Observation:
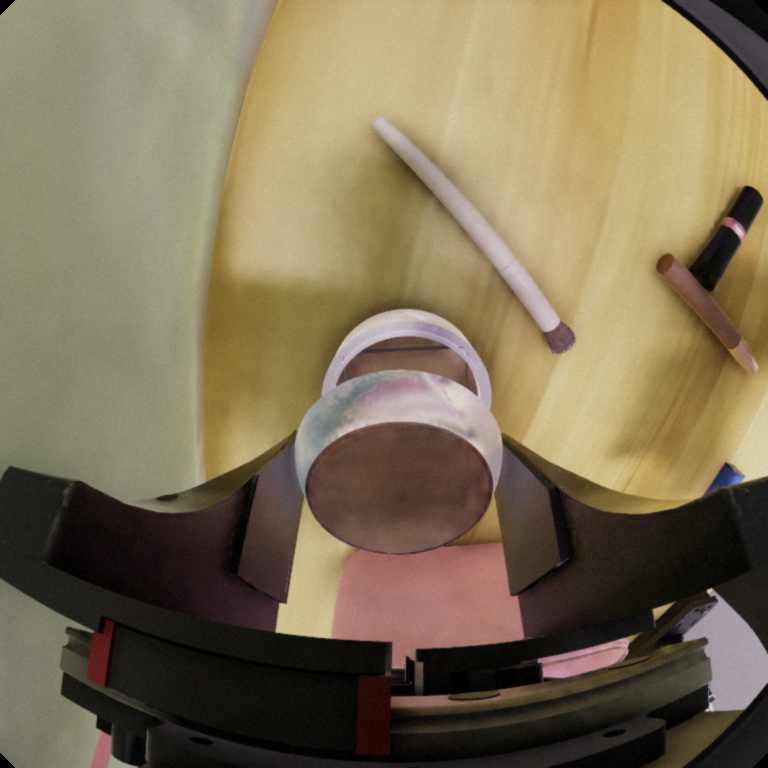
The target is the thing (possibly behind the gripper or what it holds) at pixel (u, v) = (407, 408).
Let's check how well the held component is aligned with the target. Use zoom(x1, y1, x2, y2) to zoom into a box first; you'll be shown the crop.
zoom(250, 320, 550, 620)
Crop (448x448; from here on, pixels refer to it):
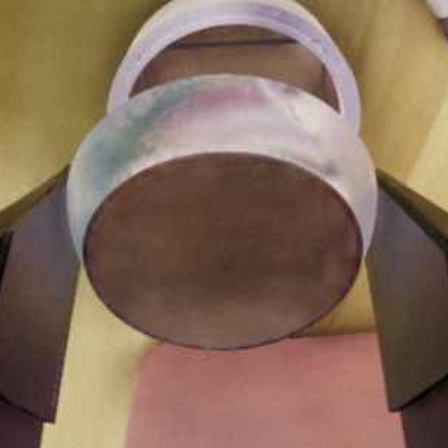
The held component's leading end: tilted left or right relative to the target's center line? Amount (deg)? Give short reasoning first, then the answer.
Leading end at (222, 217)
10 mm back along its center line: (222, 245)
If it were straight, that would be at (222, 243)
The difference has a component of 0.2 px right
At about 4.44 px/mm, that's 0.2 / 4.44 = 0.0 mm
Its back end leans asin(0.0 / 10) = 0° that way
=> 0°
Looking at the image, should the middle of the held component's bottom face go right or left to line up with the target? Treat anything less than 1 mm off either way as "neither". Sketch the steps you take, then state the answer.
Leading end at (222, 217), target at (234, 132)
Gap along the axis ≈ 34.1 mm
Pushed straight on, it lands at (221, 147)
Its miss has a component of 14.1 px left
Scale that way ≈ 3.43 px/mm
Offset = 14.1 / 3.43 = 4.1 mm
=> right
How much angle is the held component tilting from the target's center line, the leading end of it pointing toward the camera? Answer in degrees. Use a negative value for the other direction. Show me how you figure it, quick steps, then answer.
If it were straight, the held component would be seen about 37° from end-on
It's seen about 40° from end-on
Its back end leans 40 - 37 = 3° away from the camera, so its leading end points toward the camera
=> 3
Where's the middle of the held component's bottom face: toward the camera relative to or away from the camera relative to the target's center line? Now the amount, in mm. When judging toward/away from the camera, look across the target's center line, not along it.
away, 4.9 mm
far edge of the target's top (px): (237, 226)
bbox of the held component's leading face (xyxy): [66, 74, 377, 316]
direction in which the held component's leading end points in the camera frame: [0.02, -0.47, 0.88]
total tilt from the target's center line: 3°
